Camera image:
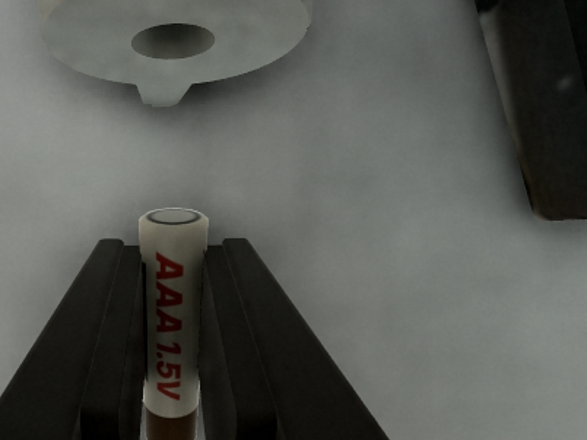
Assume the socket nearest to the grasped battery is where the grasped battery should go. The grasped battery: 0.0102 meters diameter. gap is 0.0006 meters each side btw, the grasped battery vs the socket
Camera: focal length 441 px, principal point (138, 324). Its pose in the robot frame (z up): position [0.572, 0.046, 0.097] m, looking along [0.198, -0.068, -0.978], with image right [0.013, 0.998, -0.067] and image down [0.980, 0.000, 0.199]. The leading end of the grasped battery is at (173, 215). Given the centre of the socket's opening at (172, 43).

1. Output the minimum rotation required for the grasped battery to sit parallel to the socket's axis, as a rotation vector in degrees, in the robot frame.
[0, -19, 0]
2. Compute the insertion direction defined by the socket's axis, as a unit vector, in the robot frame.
[-1.00, 0.00, 0.00]
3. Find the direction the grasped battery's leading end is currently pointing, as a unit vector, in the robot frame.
[-0.95, 0.01, 0.32]
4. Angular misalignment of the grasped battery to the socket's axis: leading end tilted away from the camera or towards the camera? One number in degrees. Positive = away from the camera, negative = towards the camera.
-19
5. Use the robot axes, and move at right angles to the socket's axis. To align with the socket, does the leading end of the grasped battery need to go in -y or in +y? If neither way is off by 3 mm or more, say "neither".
neither
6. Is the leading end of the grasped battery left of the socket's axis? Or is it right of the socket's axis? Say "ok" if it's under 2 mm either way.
ok
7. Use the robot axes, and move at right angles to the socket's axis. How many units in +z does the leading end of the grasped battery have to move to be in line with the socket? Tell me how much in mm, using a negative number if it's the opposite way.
0
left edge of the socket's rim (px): (131, 45)
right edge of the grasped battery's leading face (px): (208, 215)
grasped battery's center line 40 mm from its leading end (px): (170, 421)
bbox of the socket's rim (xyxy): [131, 23, 215, 59]
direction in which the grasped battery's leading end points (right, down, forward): [-0.03, -0.86, -0.50]
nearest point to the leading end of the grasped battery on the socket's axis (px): (172, 215)
